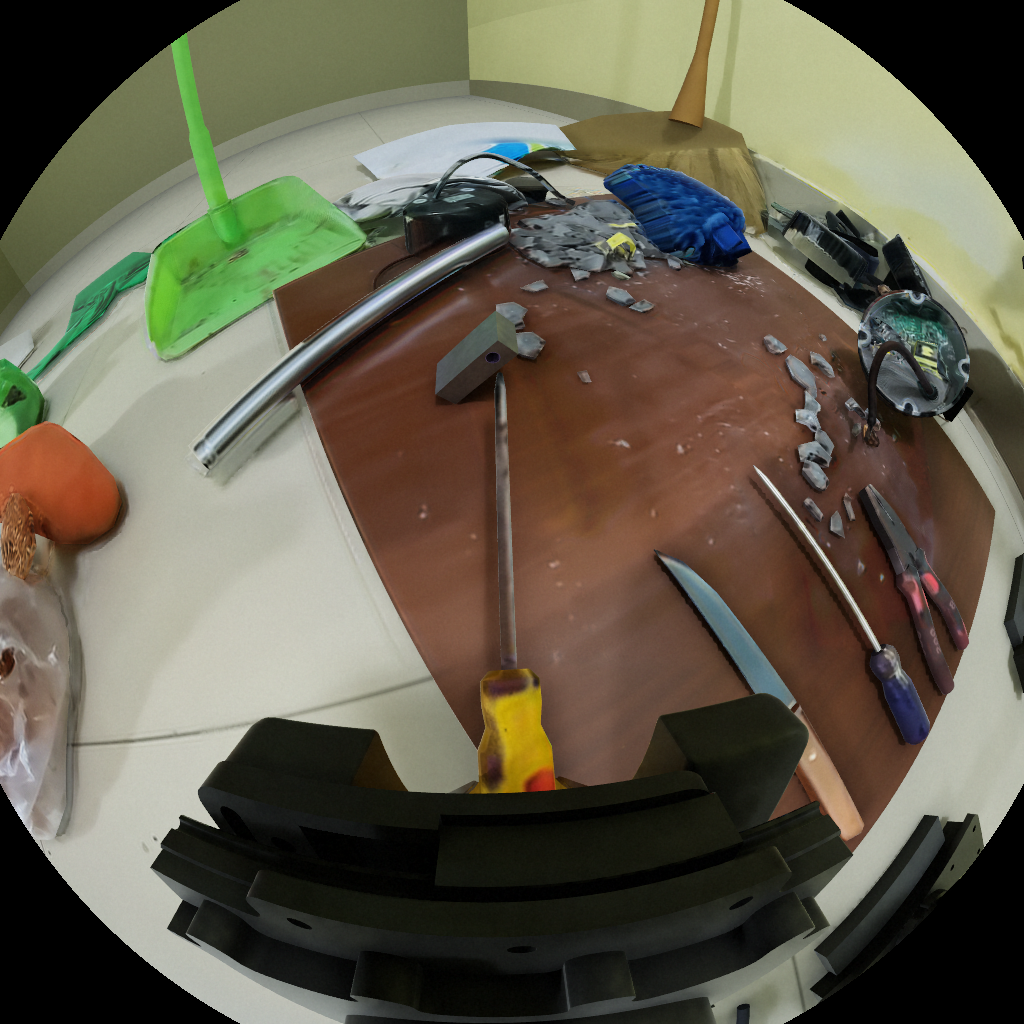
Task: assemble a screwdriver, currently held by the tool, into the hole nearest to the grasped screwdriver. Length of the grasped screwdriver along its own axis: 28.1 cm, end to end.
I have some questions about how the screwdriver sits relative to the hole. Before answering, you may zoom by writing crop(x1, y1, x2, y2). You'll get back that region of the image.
crop(430, 330, 530, 430)
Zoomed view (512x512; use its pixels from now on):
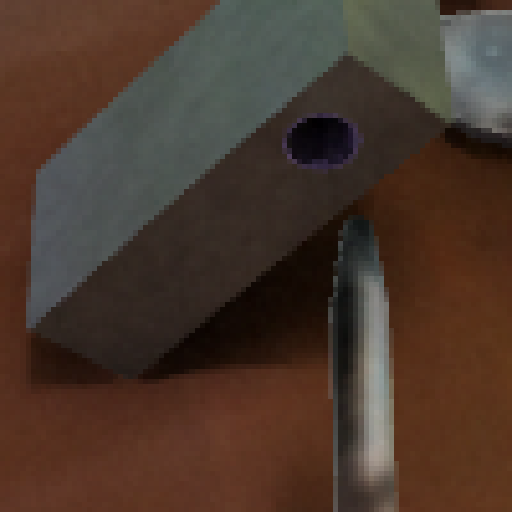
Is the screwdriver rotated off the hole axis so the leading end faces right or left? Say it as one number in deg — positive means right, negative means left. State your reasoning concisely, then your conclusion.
Leading end at (357, 226)
30 mm back along its center line: (370, 443)
If it were straight, that would be at (374, 437)
The difference has a component of 4.6 px left
At about 10.18 px/mm, that's 4.6 / 10.18 = 0.5 mm
Its rear end leans asin(0.5 / 30) = 1° that way, so its leading end points right
=> 1
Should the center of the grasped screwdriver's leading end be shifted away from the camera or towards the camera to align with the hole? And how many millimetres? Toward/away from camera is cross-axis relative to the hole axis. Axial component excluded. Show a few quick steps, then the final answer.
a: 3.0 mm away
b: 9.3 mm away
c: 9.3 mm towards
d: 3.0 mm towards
Leading end at (357, 226), hole at (322, 142)
Gap along the axis ≈ 17.5 mm
Pushed straight in, it lands at (348, 121)
Its miss has a component of 19.1 px towards the camera
Scale that way ≈ 6.47 px/mm
Offset = 19.1 / 6.47 = 3.0 mm
=> a
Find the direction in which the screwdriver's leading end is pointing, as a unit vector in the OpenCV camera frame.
[-0.06, -0.91, 0.41]
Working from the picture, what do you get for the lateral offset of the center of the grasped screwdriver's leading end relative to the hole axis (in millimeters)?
4.3
